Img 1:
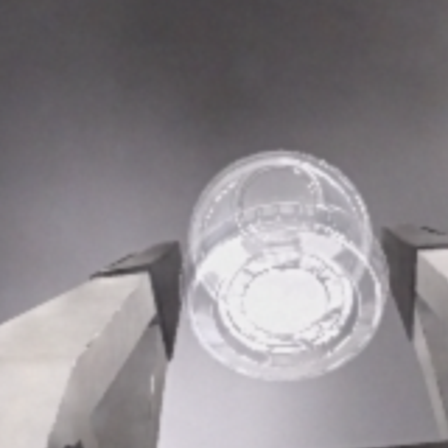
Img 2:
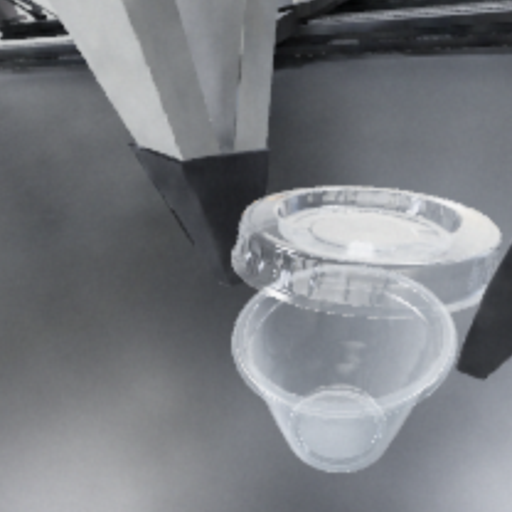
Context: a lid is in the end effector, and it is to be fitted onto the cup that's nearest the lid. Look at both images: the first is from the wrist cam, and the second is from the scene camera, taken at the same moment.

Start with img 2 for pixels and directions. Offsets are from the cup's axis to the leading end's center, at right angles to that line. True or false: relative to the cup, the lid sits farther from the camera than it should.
True
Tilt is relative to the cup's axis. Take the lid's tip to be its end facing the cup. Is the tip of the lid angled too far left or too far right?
Too far left
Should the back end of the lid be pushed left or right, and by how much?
Left, 5.9°
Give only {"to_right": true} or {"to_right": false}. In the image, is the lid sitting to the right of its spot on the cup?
{"to_right": true}
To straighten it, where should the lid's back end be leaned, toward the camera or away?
It should be leaned toward the camera.
